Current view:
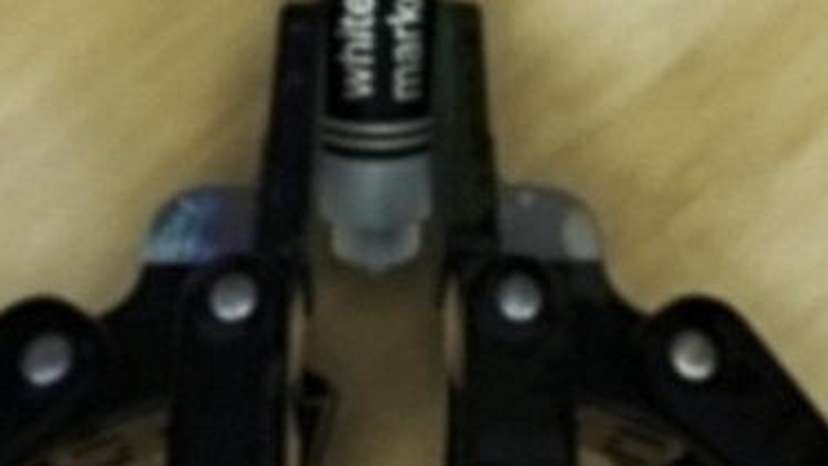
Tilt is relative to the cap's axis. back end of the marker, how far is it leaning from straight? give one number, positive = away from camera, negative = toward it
-13°
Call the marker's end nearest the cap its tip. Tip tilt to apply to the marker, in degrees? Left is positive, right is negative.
+14°
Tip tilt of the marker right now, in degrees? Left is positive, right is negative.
-14°
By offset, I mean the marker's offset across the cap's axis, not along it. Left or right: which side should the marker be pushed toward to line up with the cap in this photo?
left
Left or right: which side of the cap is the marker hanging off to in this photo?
right
